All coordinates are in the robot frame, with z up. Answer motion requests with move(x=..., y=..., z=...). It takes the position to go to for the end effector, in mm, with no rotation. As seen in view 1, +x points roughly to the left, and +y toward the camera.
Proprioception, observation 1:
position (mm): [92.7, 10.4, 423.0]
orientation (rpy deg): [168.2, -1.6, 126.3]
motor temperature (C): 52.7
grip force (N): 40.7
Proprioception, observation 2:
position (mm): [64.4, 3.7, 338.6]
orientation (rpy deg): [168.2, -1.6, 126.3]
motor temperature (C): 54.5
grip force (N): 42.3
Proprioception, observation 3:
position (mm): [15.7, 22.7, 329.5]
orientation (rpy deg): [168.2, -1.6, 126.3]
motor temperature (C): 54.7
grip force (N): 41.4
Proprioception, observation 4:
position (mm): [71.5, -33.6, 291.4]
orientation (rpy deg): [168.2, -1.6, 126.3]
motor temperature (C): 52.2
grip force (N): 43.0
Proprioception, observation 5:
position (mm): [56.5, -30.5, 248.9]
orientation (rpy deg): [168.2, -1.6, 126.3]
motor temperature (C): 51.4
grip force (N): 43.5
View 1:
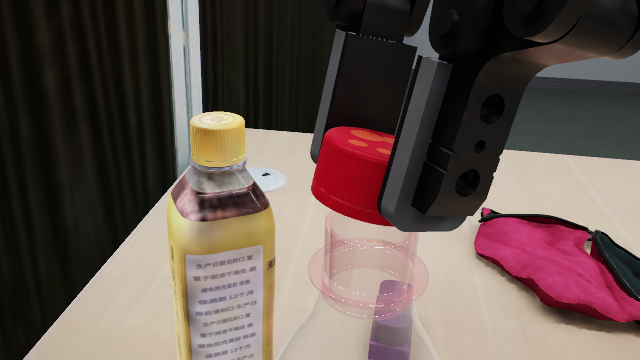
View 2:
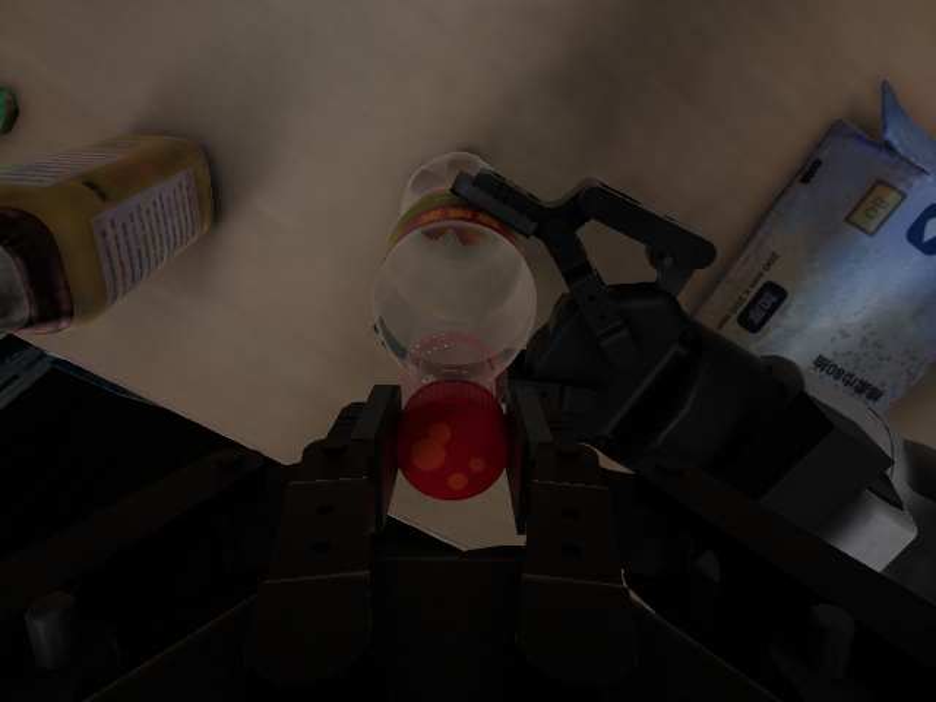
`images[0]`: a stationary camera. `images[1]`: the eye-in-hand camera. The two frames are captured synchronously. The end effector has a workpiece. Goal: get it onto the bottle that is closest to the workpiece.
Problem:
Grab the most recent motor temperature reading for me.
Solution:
51.4 C
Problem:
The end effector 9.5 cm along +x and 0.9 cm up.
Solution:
move(x=151.5, y=-30.5, z=257.9)
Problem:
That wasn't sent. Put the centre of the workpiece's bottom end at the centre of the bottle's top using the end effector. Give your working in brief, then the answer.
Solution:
Now at [56.5, -30.5, 248.9]
Move by [-1.9, -1.3, -6.6]
x: 56.5 - 1.9 = 54.6
y: -30.5 - 1.3 = -31.8
z: 248.9 - 6.6 = 242.3
Final answer: move(x=54.6, y=-31.8, z=242.3)
